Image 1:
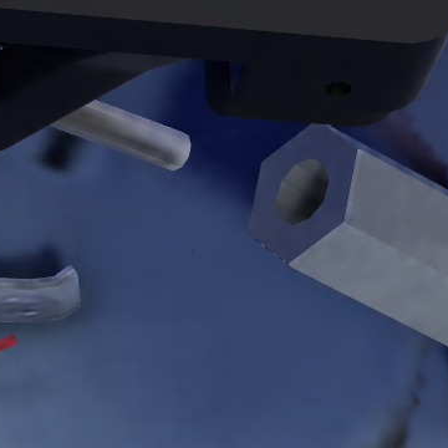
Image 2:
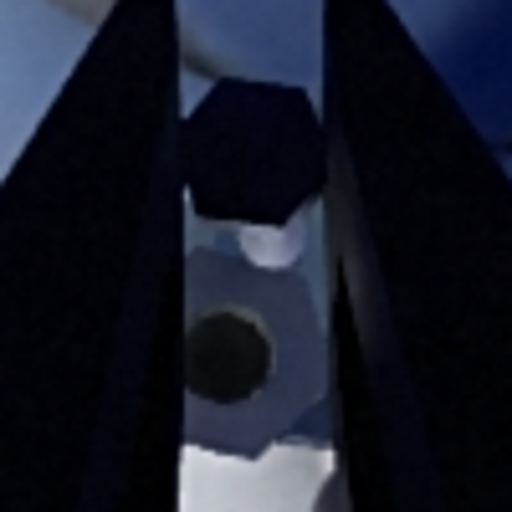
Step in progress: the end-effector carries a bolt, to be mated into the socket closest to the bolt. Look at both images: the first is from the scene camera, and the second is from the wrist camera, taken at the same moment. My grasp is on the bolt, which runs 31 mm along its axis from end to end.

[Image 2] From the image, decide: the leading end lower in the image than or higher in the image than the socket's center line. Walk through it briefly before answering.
Leading end at x=273, y=238, socket at x=224, y=353
Gap along the axis ≈ 12.6 mm
Pushed straight in, it lands at x=269, y=251
Its miss has a component of 101.4 px up in the image
Scale that way ≈ 12.14 px/mm
Offset = 101.4 / 12.14 = 8.4 mm
Answer: higher
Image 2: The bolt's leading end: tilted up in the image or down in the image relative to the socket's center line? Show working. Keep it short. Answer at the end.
Leading end at x=273, y=238
30 mm back along its center line: x=252, y=155
If it were straight, that would be at x=284, y=194
The difference has a component of 39.5 px up in the image
At about 16.6 px/mm, that's 39.5 / 16.6 = 2.4 mm
Its tail end leans asin(2.4 / 30) = 5° that way, so its leading end points down in the image
Answer: down
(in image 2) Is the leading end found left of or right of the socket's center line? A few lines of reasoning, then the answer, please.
Leading end at x=273, y=238, socket at x=224, y=353
Gap along the axis ≈ 12.6 mm
Pushed straight in, it lands at x=269, y=251
Its miss has a component of 45.8 px right
Scale that way ≈ 12.51 px/mm
Offset = 45.8 / 12.51 = 3.7 mm
Answer: right
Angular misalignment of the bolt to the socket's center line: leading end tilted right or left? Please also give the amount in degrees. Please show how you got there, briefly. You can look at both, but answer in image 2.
Leading end at x=273, y=238
30 mm back along its center line: x=252, y=155
If it were straight, that would be at x=284, y=194
The difference has a component of 31.8 px left
At about 17.06 px/mm, that's 31.8 / 17.06 = 1.9 mm
Its tail end leans asin(1.9 / 30) = 4° that way, so its leading end points right
Answer: right, 4°
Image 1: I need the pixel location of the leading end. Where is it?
x=177, y=151
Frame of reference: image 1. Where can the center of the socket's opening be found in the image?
x=302, y=191
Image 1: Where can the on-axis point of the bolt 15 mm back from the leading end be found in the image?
x=81, y=115
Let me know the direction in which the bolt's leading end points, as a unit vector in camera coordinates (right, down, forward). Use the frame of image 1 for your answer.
[0.71, 0.26, 0.65]
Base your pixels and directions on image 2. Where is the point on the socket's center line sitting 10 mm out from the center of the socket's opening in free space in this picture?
x=224, y=349
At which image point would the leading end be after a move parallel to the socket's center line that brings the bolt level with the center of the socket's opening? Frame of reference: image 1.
x=249, y=188
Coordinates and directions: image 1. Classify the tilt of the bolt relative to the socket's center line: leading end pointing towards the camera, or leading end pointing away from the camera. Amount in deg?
towards, 1°
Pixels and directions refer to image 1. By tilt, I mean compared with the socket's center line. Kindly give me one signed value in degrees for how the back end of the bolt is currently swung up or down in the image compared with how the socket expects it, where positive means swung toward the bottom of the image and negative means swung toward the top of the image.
+6°
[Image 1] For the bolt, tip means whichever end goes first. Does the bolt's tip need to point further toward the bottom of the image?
Yes
